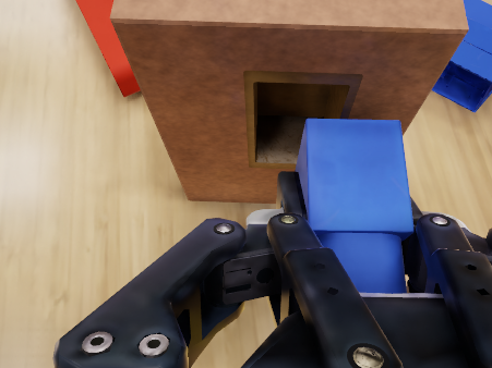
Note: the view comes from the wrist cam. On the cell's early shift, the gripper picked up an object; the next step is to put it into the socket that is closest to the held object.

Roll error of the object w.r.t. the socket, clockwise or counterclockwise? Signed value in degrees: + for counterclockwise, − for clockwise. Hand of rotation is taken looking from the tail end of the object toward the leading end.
-1
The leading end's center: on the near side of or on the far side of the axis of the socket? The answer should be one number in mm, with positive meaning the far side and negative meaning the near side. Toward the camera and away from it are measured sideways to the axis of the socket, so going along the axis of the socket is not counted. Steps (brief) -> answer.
Leading end at (337, 158), socket at (294, 130)
Gap along the axis ≈ 11.2 mm
Pushed straight in, it lands at (336, 133)
Its miss has a component of 4.4 px to the far side
Scale that way ≈ 1.2 px/mm
Offset = 4.4 / 1.2 = 3.7 mm
=> 3.7
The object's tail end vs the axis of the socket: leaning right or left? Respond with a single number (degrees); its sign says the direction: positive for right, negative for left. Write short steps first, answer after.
Leading end at (337, 158)
30 mm back along its center line: (341, 233)
If it were straight, that would be at (340, 232)
The difference has a component of 1.6 px right
At about 2.78 px/mm, that's 1.6 / 2.78 = 0.6 mm
Its tail end leans asin(0.6 / 30) = 1° that way, so its leading end points left
=> 1
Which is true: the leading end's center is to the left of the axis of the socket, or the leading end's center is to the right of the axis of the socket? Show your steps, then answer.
Leading end at (337, 158), socket at (294, 130)
Gap along the axis ≈ 11.2 mm
Pushed straight in, it lands at (336, 133)
Its miss has a component of 41.4 px right
Scale that way ≈ 2.51 px/mm
Offset = 41.4 / 2.51 = 16.5 mm
=> Right
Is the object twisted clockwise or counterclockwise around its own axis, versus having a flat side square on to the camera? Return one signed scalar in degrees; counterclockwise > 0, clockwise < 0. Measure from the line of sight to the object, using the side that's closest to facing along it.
-11
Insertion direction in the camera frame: [0.03, -0.91, 0.41]
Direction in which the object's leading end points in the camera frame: [0.01, -0.92, 0.40]
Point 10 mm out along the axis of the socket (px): (294, 152)
